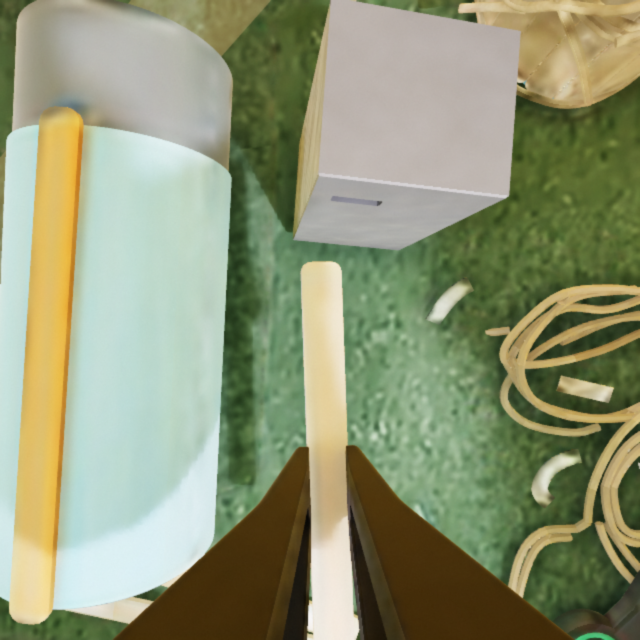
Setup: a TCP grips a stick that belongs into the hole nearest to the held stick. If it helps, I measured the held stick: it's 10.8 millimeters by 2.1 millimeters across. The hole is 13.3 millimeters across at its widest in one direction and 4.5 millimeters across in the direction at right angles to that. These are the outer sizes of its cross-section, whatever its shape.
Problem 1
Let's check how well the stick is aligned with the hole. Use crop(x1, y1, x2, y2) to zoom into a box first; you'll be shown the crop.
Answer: crop(170, 190, 410, 430)
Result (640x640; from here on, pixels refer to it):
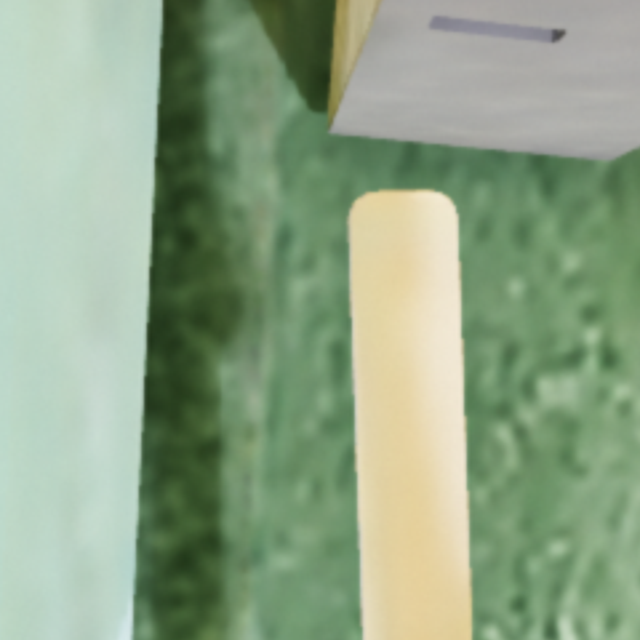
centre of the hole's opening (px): (496, 29)
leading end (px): (401, 192)
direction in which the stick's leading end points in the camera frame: [-0.03, -1.00, 0.00]
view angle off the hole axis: 74 degrees
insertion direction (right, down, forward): [0.07, -1.00, 0.00]
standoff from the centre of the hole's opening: 16 mm
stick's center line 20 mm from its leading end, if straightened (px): (387, 392)
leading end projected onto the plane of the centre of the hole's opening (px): (413, 31)

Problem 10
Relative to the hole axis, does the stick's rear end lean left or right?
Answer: right

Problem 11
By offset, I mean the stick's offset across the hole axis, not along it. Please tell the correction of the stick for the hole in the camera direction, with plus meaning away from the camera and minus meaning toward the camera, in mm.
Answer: -2 mm

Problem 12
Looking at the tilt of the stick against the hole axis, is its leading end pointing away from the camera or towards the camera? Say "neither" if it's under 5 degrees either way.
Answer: neither

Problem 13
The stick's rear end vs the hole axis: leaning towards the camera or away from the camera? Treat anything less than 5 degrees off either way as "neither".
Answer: neither

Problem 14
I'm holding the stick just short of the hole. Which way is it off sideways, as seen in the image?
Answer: Left.

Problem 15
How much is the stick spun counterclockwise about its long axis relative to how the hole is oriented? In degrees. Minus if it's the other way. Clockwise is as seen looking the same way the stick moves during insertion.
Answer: +1
